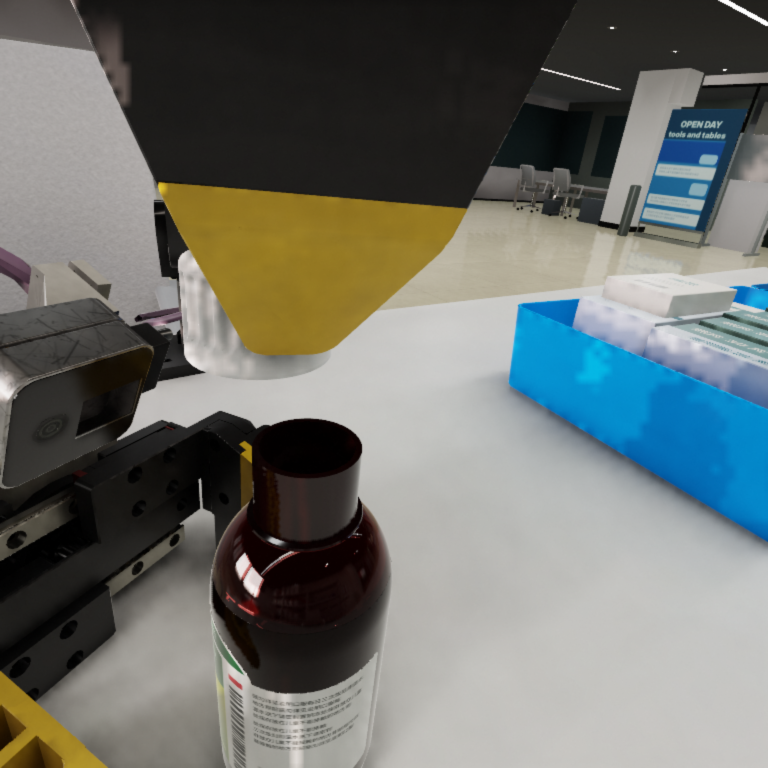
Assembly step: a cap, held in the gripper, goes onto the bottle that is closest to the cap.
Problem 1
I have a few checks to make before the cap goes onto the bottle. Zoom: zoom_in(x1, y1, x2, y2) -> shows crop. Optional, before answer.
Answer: zoom_in(120, 210, 430, 520)
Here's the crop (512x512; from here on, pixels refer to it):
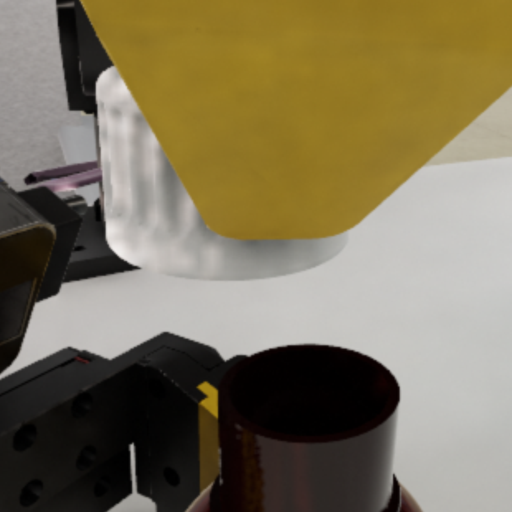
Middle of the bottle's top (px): (310, 388)
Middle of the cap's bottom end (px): (231, 232)
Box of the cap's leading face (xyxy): [106, 194, 348, 281]
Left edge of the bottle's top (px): (216, 390)
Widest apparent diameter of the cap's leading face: 242 px
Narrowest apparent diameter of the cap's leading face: 87 px
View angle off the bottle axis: 57.2 degrees
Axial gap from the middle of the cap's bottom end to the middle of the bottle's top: 23.5 mm
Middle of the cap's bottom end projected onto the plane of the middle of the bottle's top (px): (234, 388)
